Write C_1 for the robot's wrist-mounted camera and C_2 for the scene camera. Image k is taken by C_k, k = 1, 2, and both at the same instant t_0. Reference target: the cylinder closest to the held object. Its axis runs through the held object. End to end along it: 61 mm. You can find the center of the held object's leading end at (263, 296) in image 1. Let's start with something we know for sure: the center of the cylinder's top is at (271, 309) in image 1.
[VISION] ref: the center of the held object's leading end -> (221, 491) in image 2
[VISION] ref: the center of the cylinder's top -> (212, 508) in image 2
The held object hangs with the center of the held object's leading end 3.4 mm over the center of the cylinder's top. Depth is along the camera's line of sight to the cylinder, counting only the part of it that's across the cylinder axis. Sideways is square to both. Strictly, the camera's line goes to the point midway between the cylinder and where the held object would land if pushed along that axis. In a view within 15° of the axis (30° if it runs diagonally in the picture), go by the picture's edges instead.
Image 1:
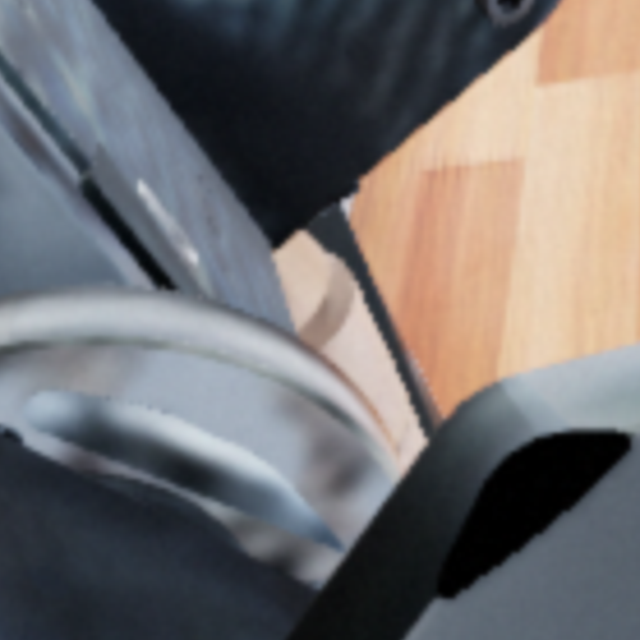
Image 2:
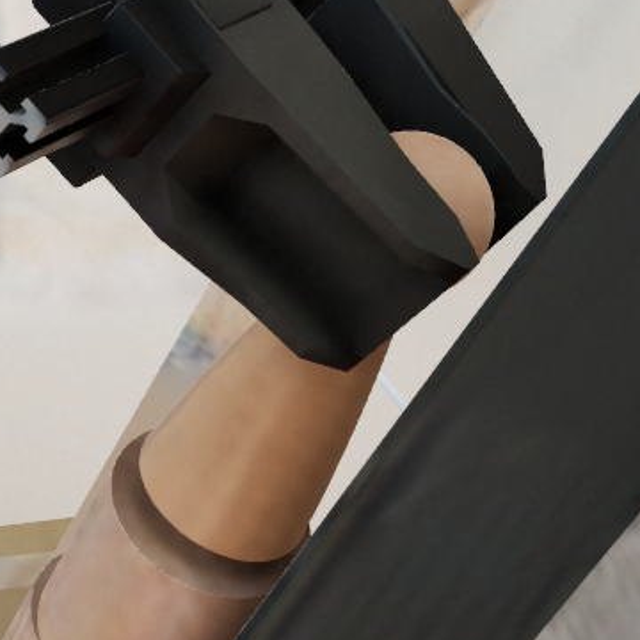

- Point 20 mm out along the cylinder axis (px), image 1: (225, 223)
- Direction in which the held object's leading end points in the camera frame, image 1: [0.49, 0.66, 0.57]
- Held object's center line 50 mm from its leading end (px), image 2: (406, 219)
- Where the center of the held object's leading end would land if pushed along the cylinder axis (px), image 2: (211, 507)
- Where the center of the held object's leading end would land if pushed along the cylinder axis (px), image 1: (271, 310)

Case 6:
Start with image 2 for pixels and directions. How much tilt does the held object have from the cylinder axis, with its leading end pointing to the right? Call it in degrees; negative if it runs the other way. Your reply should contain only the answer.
-2

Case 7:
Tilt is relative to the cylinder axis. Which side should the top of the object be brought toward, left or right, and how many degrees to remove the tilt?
Left, 2°

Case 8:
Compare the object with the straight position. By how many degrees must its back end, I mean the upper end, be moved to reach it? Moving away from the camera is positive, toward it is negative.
-7°
